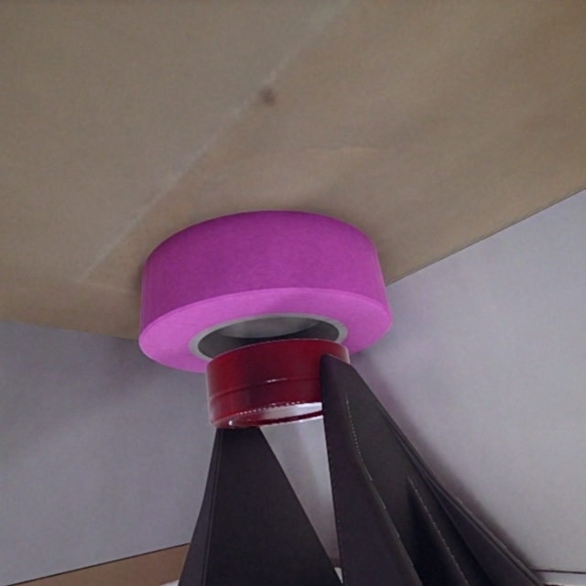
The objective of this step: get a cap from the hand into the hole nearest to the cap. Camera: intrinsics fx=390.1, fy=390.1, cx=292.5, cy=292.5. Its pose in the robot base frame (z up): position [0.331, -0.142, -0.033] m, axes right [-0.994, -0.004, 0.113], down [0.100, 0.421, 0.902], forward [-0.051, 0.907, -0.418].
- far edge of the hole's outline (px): (271, 361)
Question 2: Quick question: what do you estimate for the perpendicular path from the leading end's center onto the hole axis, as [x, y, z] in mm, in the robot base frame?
[2.0, 2.3, 0.0]
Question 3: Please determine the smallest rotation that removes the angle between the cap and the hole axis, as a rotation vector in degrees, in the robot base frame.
[1, 1, 0]
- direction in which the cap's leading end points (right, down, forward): [-0.13, -0.90, 0.41]
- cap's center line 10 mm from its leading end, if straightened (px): (280, 393)
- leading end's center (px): (277, 361)
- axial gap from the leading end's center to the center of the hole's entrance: 7 mm
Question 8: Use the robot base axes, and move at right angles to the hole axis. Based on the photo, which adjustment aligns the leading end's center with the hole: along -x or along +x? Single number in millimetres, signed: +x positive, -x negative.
2
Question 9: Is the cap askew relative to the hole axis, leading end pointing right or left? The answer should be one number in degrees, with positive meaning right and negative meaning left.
-1
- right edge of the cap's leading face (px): (346, 353)
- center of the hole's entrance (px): (269, 343)
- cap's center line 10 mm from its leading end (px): (281, 393)
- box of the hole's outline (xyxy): [197, 316, 339, 363]
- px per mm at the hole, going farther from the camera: 0.9
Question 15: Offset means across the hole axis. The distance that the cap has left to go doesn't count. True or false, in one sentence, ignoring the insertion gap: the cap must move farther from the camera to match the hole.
True, it must move farther from the camera.
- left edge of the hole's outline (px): (198, 350)
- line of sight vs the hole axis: 72°
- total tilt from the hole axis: 1°
